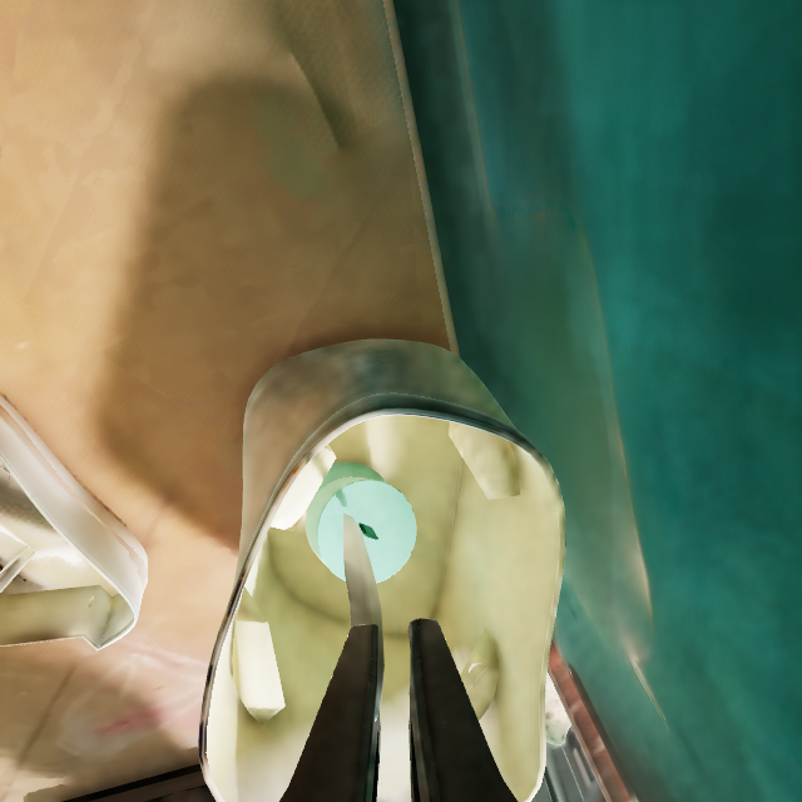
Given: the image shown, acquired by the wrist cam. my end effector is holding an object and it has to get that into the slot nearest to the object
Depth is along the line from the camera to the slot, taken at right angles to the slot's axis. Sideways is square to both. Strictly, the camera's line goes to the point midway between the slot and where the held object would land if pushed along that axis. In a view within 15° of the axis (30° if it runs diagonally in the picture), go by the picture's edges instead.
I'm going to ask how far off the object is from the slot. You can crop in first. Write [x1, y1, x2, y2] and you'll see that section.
[260, 470, 390, 600]
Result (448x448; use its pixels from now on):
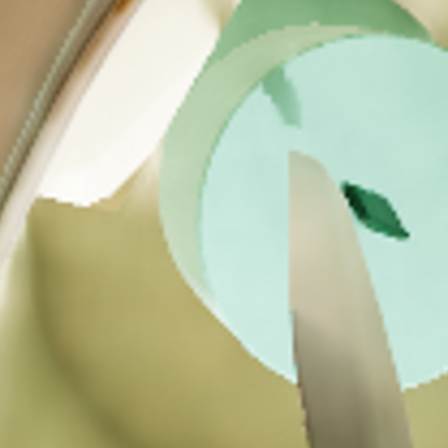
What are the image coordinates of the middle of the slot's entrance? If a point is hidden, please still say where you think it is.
(374, 212)
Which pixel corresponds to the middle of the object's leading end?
(314, 166)
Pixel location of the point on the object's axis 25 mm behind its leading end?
(319, 202)
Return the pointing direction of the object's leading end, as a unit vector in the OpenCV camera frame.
[-0.12, 0.06, 0.99]
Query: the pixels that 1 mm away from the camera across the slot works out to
7.5
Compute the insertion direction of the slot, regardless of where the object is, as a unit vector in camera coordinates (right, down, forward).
[-0.31, 0.10, 0.94]
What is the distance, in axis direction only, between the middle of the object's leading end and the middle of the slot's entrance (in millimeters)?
3.4
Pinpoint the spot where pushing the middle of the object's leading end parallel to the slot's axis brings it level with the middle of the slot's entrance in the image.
(308, 163)
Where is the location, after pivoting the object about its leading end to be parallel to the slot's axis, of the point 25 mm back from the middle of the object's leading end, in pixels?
(364, 190)
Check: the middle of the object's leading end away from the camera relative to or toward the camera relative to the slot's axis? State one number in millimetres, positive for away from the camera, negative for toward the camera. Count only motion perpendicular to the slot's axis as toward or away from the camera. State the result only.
-10.7
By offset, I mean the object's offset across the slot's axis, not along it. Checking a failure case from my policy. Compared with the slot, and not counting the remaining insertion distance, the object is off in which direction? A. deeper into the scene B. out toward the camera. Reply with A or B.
B
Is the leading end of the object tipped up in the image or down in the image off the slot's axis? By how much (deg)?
8° up
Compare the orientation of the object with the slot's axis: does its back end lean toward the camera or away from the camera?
Toward
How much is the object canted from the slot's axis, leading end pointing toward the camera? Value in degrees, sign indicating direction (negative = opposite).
-9
